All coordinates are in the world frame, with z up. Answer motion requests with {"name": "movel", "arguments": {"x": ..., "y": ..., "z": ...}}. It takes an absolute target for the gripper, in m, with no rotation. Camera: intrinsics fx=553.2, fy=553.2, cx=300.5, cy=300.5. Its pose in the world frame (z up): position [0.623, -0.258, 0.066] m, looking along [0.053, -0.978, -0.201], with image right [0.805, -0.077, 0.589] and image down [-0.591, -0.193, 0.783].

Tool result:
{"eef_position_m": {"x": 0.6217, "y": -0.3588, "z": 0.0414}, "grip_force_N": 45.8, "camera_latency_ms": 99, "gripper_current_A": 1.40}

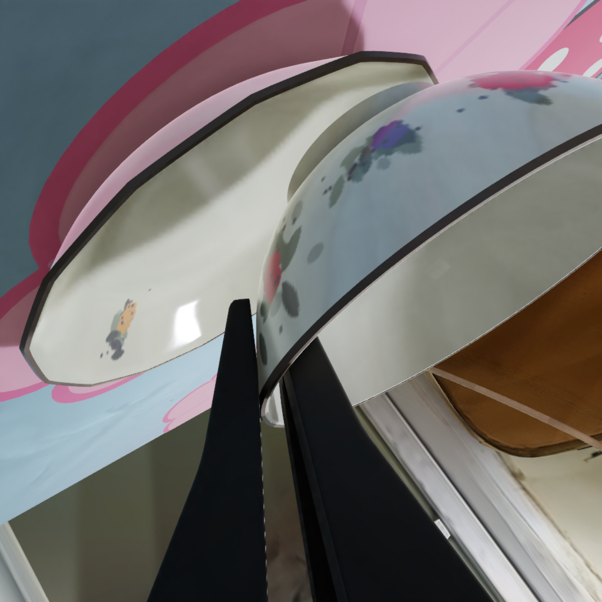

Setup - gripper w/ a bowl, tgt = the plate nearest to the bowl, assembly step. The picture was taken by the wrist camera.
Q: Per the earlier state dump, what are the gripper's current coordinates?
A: {"x": 0.6217, "y": -0.3588, "z": 0.0414}

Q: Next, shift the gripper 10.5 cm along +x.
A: {"name": "movel", "arguments": {"x": 0.7267, "y": -0.3588, "z": 0.0414}}

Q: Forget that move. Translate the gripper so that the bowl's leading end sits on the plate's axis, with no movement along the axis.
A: {"name": "movel", "arguments": {"x": 0.5922, "y": -0.3805, "z": 0.0414}}
